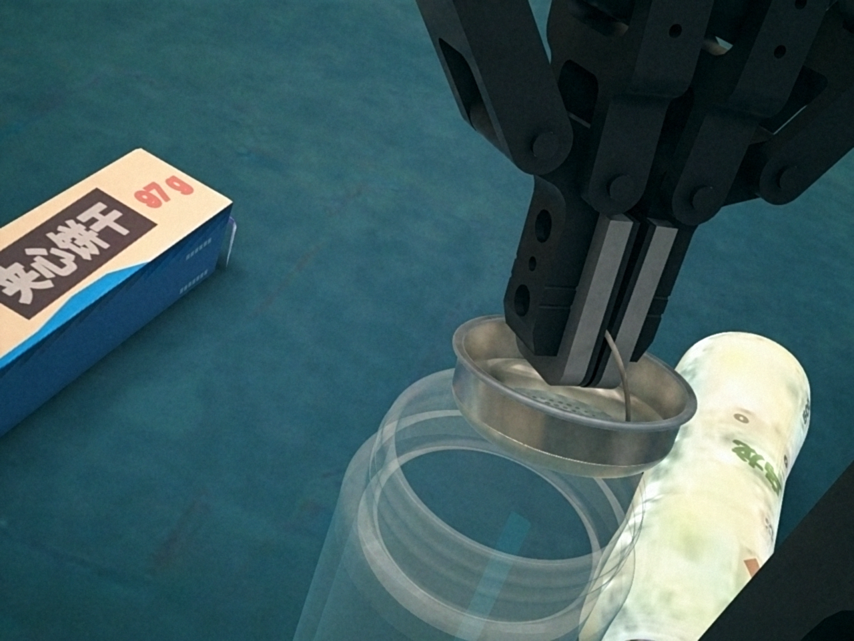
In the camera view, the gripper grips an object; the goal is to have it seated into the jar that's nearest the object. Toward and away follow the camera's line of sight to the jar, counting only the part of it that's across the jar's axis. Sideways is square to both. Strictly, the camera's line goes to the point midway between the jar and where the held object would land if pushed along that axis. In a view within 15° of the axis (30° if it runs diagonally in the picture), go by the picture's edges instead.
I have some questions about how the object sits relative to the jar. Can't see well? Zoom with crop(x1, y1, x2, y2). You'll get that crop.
crop(360, 191, 810, 641)
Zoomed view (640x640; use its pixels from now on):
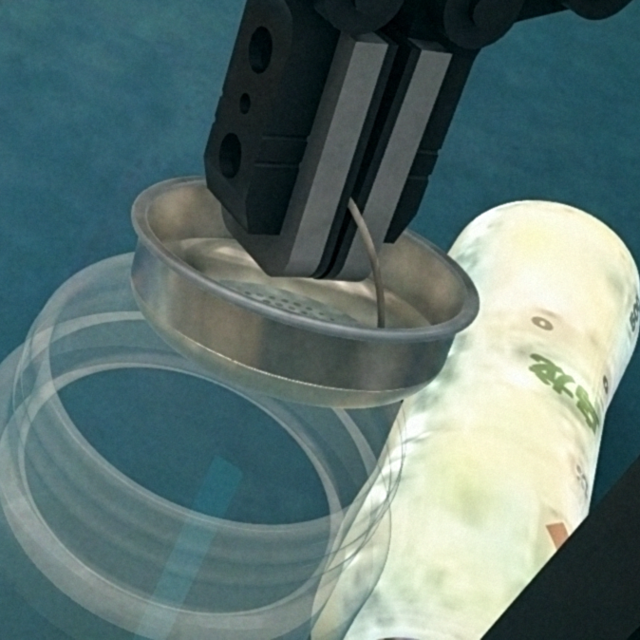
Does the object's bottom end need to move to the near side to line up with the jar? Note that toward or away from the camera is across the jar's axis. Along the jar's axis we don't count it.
yes
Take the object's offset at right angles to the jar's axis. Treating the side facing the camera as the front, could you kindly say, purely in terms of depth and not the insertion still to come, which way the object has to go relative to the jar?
Toward the front
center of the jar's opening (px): (223,380)
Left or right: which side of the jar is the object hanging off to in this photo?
right
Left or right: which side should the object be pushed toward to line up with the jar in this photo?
left
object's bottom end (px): (278,341)
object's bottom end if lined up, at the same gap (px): (240,340)
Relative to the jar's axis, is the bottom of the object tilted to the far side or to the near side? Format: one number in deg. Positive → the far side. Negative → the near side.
-17
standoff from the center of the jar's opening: 8.4 mm
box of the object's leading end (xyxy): [136, 274, 419, 416]
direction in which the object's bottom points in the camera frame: [-0.23, 0.91, 0.35]
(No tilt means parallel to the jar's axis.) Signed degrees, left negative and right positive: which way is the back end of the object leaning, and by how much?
-7°
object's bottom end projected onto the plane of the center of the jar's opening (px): (260,380)
